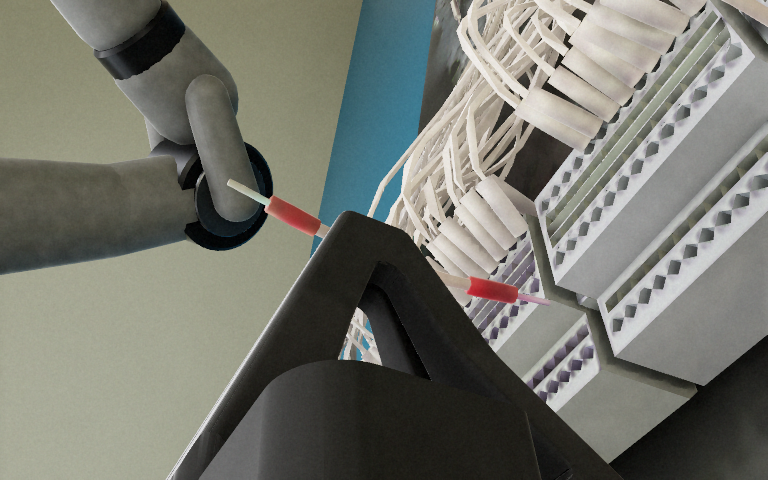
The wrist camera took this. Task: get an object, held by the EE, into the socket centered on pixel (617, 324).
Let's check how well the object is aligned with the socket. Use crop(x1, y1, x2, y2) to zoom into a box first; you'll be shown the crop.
crop(360, 140, 700, 480)
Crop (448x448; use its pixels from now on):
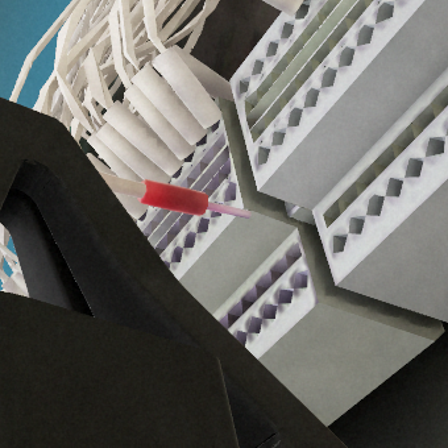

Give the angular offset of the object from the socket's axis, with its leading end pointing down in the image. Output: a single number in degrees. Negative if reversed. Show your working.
Leading end at [249, 215]
30 mm back along its center line: [93, 157]
If it were straight, that would be at [86, 159]
The difference has a component of 3.8 px up in the image
At about 6.48 px/mm, that's 3.8 / 6.48 = 0.6 mm
Its rear end leans asin(0.6 / 30) = 1° that way, so its leading end points down in the image
Answer: 1

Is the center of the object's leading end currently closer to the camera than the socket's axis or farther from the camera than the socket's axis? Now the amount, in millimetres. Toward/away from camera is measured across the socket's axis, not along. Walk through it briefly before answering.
Leading end at [249, 215], socket at [339, 243]
Gap along the axis ≈ 22.4 mm
Pushed straight in, it lands at [360, 253]
Its miss has a component of 23.5 px closer to the camera
Scale that way ≈ 3.54 px/mm
Offset = 23.5 / 3.54 = 6.6 mm
Answer: closer, 6.6 mm

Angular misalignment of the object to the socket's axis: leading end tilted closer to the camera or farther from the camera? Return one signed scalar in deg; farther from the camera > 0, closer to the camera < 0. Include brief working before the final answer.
If it were straight, the object would be seen about 60° from end-on
It's seen about 56° from end-on
Its rear end leans 60 - 56 = 4° closer to the camera, so its leading end points farther from the camera
Answer: 4

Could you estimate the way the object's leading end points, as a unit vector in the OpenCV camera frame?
[0.88, 0.33, 0.35]
